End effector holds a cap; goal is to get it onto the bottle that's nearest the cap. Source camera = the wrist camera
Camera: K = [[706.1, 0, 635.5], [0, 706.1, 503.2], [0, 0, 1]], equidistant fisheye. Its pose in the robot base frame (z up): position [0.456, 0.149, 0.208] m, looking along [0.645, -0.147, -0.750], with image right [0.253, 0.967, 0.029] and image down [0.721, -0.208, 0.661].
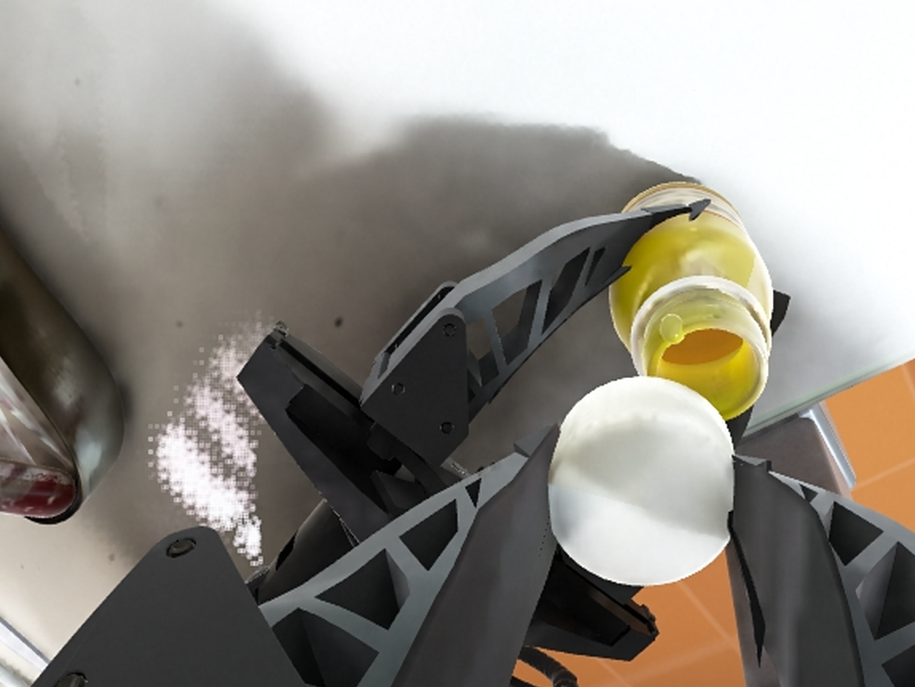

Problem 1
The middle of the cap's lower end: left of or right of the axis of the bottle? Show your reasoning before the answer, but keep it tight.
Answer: Leading end at x=643, y=461, bottle at x=705, y=373
Gap along the axis ≈ 29.6 mm
Pushed straight on, it lands at x=638, y=374
Its miss has a component of 66.6 px left
Scale that way ≈ 4.79 px/mm
Offset = 66.6 / 4.79 = 13.9 mm
=> left
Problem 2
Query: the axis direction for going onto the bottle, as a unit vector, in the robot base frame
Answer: [0.00, 0.00, -1.00]
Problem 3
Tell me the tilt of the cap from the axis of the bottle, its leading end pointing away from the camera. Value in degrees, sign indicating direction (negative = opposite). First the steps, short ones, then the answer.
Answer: If it were straight, the cap would be seen about 38° from end-on
It's seen about 26° from end-on
Its rear end leans 38 - 26 = 12° closer to the camera, so its leading end points farther from the camera
=> +12
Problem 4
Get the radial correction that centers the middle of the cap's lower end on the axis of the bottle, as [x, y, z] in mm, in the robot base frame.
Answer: [3.6, 13.6, 0.0]
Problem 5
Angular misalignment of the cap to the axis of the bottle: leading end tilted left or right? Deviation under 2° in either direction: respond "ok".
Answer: ok
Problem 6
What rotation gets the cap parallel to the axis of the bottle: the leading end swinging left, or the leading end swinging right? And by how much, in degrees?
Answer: left, 1°
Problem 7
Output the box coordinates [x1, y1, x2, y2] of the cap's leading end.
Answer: [554, 376, 733, 537]
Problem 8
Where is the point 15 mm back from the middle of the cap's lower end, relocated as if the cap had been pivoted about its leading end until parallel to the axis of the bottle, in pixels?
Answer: x=647, y=519
